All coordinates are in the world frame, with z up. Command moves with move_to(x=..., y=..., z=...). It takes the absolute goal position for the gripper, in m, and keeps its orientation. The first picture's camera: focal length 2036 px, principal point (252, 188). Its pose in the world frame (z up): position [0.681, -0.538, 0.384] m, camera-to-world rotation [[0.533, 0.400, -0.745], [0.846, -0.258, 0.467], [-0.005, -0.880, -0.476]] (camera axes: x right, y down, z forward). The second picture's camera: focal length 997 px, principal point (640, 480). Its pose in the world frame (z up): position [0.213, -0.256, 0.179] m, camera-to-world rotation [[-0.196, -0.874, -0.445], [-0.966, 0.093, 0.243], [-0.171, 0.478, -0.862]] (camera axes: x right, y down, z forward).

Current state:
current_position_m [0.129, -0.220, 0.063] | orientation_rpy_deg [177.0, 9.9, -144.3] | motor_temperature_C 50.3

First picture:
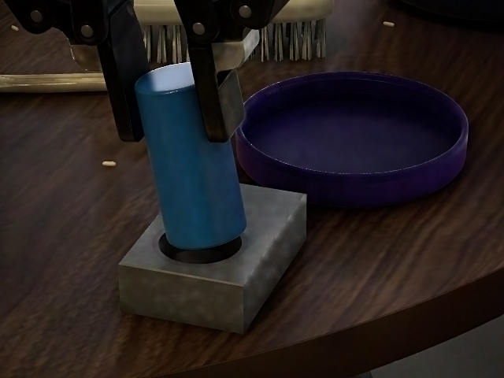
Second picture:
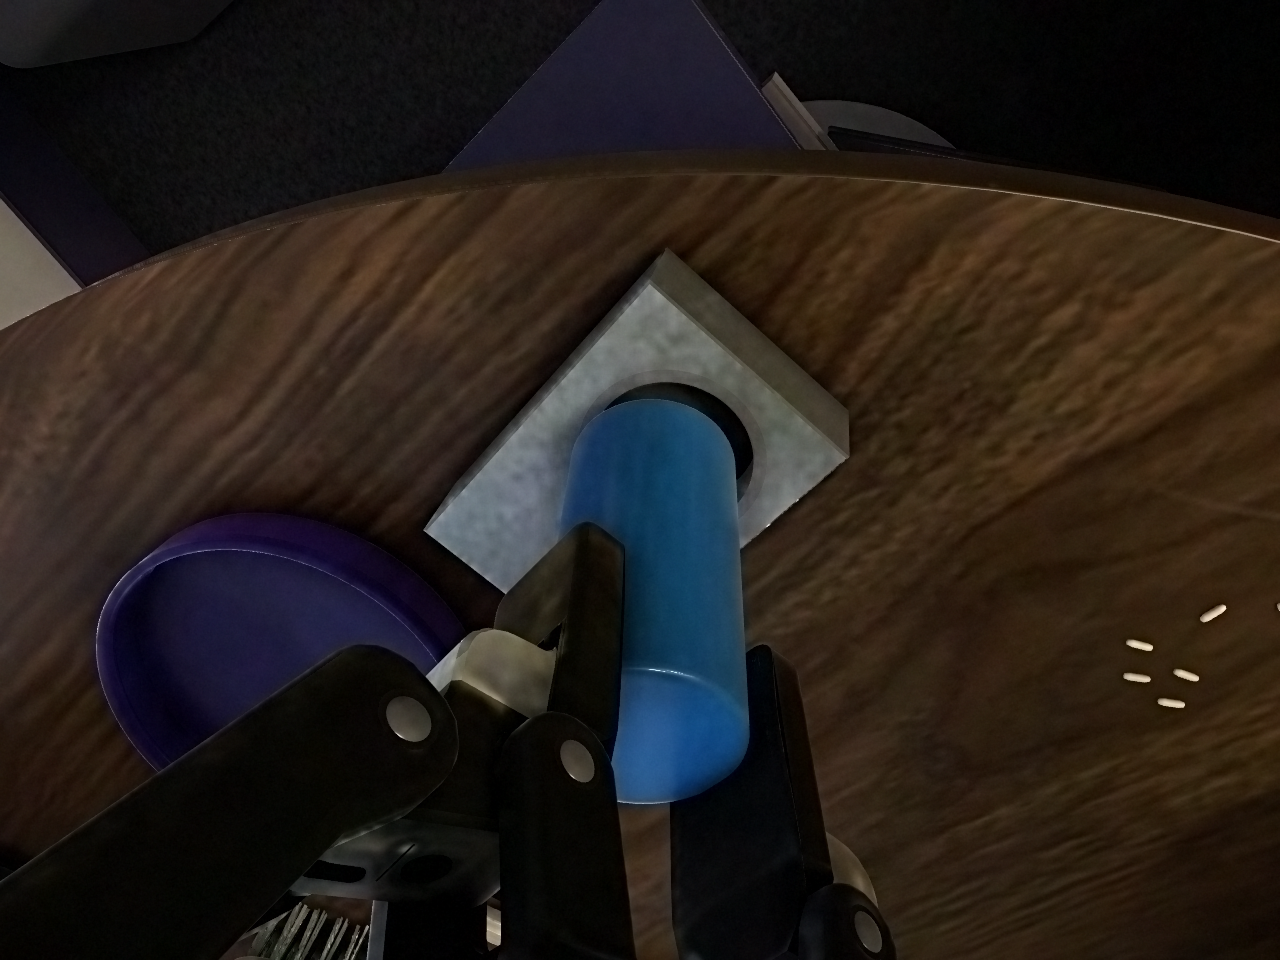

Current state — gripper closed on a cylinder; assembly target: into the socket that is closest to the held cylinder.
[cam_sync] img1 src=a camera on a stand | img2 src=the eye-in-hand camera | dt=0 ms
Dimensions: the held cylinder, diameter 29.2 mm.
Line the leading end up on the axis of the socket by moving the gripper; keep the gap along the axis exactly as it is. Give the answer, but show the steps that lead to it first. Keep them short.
Now at [0.129, -0.220, 0.063]
Move by [-0.001, -0.003, 0.000]
x: 0.129 - 0.001 = 0.128
y: -0.220 - 0.003 = -0.223
z: 0.063 + 0.000 = 0.063
Final answer: move_to(x=0.128, y=-0.223, z=0.063)
